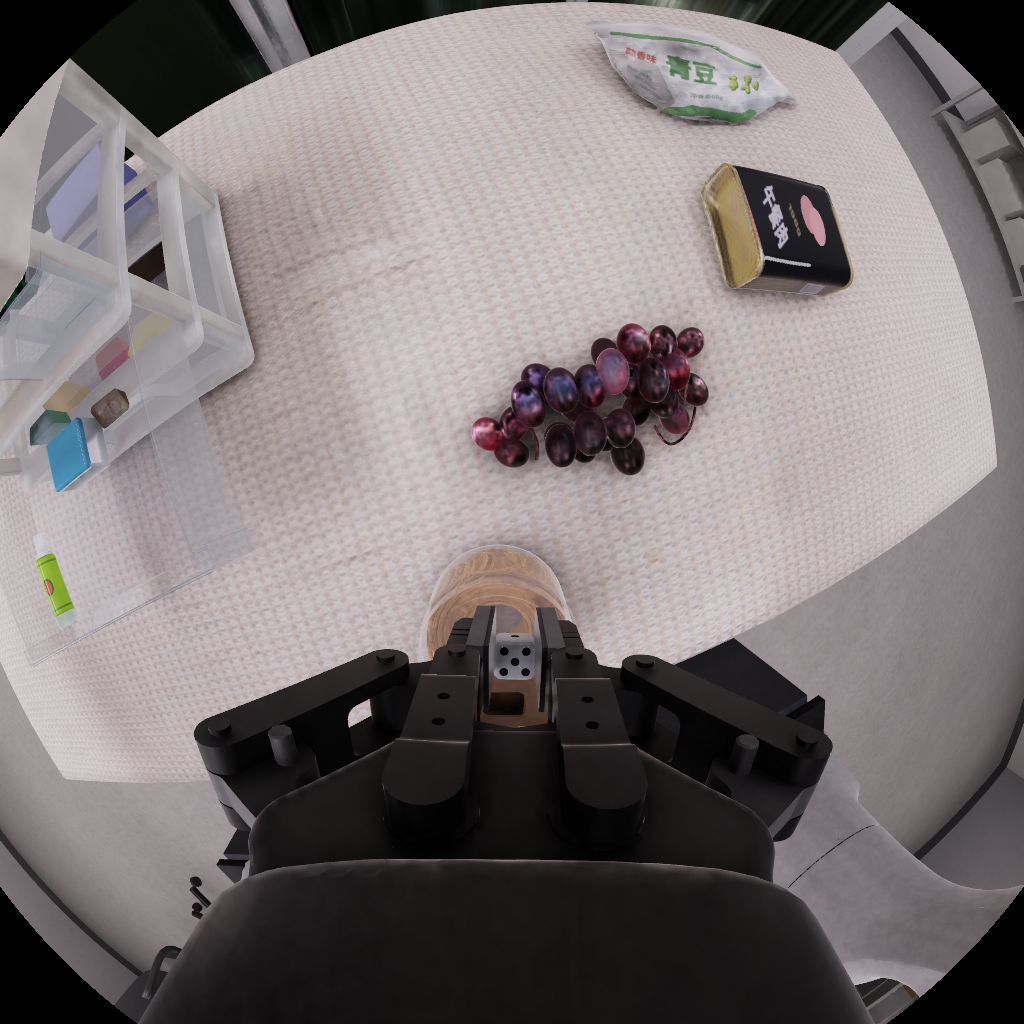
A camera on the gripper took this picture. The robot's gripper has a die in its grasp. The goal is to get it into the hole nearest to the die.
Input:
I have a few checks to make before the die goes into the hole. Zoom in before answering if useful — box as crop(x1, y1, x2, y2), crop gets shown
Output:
crop(450, 600, 590, 740)
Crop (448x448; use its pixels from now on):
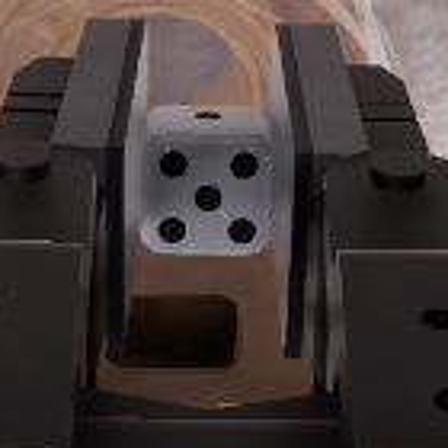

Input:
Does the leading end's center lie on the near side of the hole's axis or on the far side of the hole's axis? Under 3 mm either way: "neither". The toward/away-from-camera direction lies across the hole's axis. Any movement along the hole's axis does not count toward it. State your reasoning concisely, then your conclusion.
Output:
Leading end at [204, 239], hole at [172, 330]
Gap along the axis ≈ 10.2 mm
Pushed straight in, it lands at [202, 311]
Its miss has a component of 19.2 px to the far side
Scale that way ≈ 4.41 px/mm
Offset = 19.2 / 4.41 = 4.4 mm
Final answer: Far side

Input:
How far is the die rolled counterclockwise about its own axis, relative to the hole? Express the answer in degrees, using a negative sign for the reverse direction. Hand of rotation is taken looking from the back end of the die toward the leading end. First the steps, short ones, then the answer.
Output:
Across its leading end, its midline runs from [142, 238] to [265, 239]
Matched to the hole, that would run from [142, 239] to [265, 239]
So it's rolled about 2° clockwise
Final answer: -2

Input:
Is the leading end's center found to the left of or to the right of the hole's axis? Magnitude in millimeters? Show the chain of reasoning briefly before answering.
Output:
Leading end at [204, 239], hole at [172, 330]
Gap along the axis ≈ 10.2 mm
Pushed straight in, it lands at [202, 311]
Its miss has a component of 29.2 px right
Scale that way ≈ 8.45 px/mm
Offset = 29.2 / 8.45 = 3.5 mm
Final answer: 3.5 mm right

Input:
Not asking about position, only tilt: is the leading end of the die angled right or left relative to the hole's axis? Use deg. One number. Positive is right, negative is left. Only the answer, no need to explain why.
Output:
0

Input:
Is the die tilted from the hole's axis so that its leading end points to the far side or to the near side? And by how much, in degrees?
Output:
10° to the near side

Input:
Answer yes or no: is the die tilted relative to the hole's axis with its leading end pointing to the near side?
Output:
Yes
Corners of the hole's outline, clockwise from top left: [104, 295], [234, 294], [247, 365], [104, 368]
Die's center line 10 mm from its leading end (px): [206, 159]
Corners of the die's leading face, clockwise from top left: [142, 218], [261, 220], [270, 261], [141, 259]
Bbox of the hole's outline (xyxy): [104, 294, 247, 368]
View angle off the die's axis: 70°
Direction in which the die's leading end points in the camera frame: [-0.02, 1.00, -0.03]
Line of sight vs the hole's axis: 57°
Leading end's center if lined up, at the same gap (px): [173, 257]
